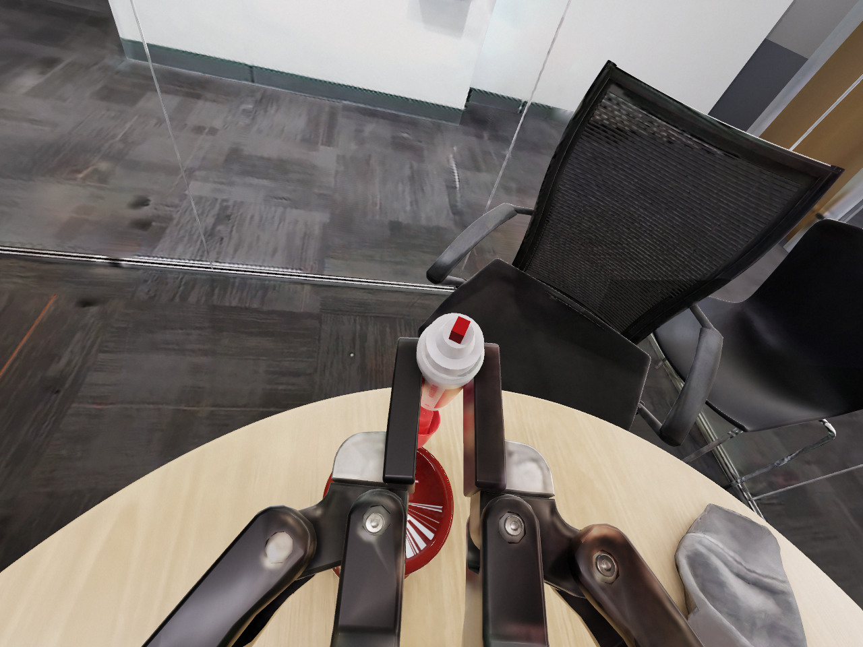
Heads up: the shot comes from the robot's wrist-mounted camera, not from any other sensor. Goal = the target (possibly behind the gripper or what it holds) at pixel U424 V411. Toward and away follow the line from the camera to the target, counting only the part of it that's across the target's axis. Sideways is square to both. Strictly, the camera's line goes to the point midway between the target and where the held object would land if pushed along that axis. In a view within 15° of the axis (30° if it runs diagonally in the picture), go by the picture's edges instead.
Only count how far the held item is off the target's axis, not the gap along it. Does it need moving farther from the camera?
No.
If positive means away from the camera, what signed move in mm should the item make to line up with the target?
-9 mm
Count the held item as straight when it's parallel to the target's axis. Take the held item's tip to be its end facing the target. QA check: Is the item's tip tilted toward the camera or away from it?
The tip is tilted 25° away from the camera.
